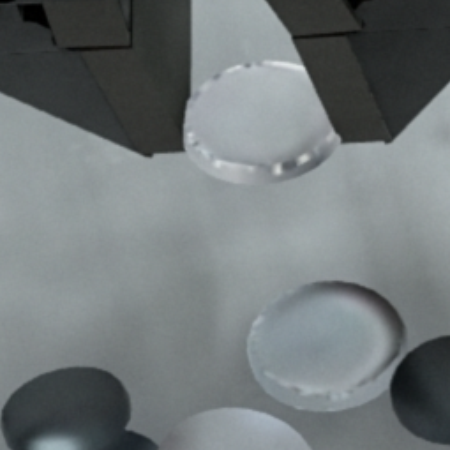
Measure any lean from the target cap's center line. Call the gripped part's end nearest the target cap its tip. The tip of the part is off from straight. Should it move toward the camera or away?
away

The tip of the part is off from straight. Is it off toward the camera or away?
toward

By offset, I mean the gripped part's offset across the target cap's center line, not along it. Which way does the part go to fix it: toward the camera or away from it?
Toward the camera, 9.5 mm.

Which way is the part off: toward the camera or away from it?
Away from the camera, 9.5 mm.

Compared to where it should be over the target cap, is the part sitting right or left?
left

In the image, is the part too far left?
Yes
